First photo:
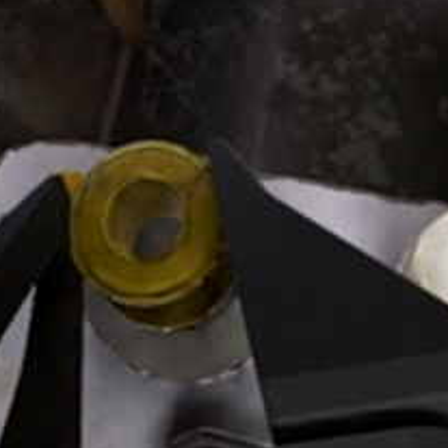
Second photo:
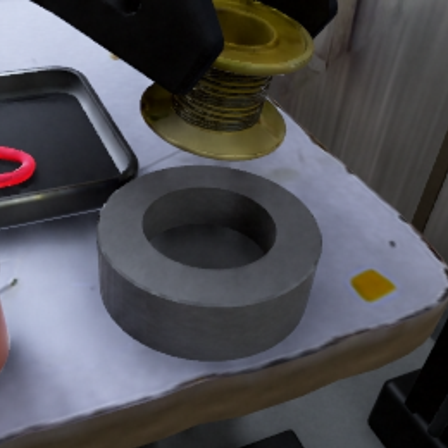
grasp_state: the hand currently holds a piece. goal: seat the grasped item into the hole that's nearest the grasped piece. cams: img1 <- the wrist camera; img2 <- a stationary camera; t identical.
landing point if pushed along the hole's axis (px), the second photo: (202, 218)
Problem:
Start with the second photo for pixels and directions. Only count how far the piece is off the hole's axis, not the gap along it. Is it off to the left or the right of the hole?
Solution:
left
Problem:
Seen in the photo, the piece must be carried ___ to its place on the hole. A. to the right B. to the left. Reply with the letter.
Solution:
A
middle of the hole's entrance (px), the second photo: (209, 225)
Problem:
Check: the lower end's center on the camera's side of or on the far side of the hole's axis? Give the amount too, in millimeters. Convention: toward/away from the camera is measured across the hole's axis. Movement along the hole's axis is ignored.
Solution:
far side, 2.3 mm
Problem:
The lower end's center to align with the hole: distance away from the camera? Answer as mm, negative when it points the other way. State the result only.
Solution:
-2.3
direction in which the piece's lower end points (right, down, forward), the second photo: [-0.16, 0.68, 0.71]
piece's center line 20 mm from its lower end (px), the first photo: (143, 217)
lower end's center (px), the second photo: (212, 118)
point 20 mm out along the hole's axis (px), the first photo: (170, 243)
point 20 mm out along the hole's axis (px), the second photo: (216, 153)
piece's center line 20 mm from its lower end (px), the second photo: (235, 27)
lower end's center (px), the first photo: (165, 250)
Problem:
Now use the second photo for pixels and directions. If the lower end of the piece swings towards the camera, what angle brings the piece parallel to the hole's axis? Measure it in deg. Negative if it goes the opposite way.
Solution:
3
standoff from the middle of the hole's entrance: 27.1 mm
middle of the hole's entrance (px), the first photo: (180, 259)
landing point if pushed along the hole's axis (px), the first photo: (179, 271)
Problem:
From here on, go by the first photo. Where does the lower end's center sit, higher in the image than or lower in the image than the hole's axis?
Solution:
lower
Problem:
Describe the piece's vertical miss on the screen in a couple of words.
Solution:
Too far down
